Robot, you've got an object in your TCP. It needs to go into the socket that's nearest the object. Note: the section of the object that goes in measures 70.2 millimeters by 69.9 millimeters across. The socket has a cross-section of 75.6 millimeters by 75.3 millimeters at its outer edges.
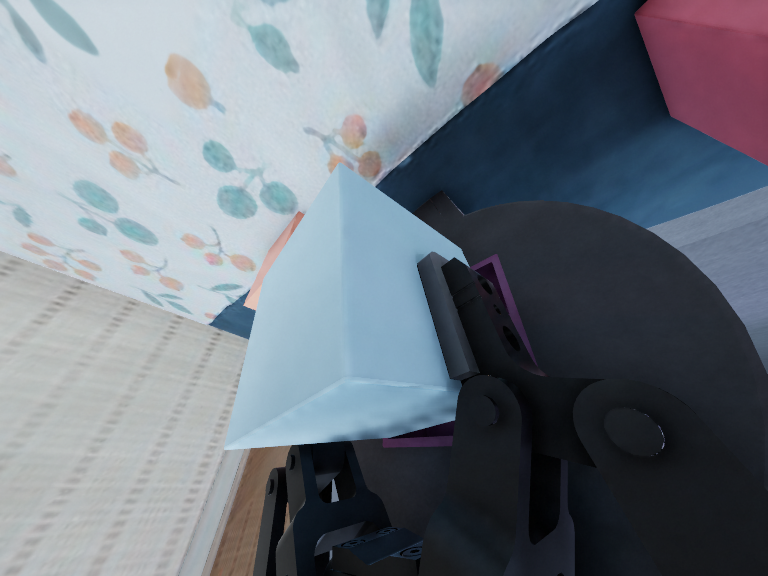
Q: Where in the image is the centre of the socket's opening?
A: x=440, y=349

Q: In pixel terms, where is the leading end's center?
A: x=426, y=341

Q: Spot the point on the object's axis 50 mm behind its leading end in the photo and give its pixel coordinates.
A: x=338, y=316

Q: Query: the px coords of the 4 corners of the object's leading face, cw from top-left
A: x=375, y=313, x=462, y=248, x=534, y=399, x=390, y=437

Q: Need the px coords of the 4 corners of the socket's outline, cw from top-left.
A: x=390, y=312, x=492, y=261, x=548, y=430, x=387, y=439

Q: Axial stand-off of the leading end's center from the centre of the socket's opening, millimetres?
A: 12 mm

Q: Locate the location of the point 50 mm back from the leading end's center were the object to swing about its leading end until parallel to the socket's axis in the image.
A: x=343, y=299

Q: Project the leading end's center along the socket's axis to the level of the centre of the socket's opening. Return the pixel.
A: x=441, y=348

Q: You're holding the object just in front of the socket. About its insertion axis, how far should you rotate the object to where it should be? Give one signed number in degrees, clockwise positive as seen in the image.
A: +7°

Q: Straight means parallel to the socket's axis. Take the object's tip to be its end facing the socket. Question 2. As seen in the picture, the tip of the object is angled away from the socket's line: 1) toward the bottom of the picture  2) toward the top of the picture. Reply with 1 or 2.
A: 2

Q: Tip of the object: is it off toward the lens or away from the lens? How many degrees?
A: Away from the lens, 2°
